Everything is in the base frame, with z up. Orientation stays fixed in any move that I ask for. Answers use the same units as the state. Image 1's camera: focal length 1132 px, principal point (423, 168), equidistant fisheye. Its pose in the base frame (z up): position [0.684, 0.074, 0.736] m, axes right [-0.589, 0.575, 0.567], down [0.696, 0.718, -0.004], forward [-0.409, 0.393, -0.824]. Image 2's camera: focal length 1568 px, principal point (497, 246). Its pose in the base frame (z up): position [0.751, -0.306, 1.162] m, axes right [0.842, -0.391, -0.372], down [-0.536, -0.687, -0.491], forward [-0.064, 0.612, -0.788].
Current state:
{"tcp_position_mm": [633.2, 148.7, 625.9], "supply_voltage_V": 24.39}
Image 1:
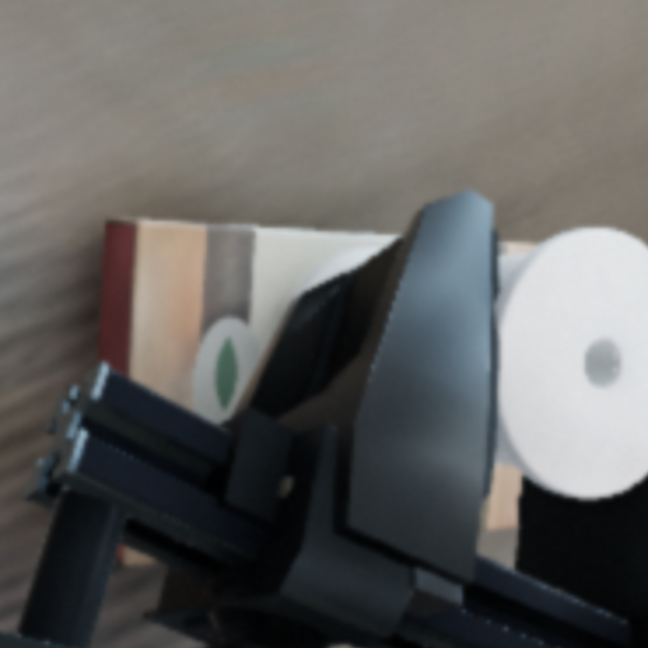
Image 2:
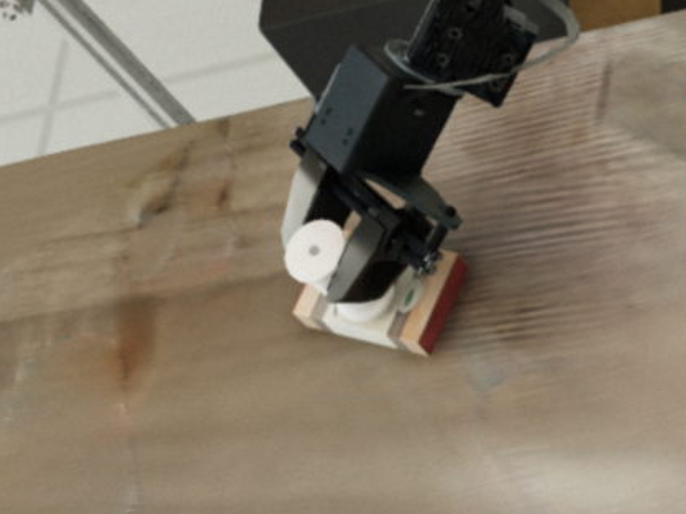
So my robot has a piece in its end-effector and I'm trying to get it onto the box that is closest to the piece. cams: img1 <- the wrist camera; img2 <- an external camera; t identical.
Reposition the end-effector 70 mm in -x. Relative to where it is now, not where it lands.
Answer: [-70.0, 0.0, 0.0]

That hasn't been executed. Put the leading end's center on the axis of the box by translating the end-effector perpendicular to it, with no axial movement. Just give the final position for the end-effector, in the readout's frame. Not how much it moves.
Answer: [637.3, 155.1, 625.9]
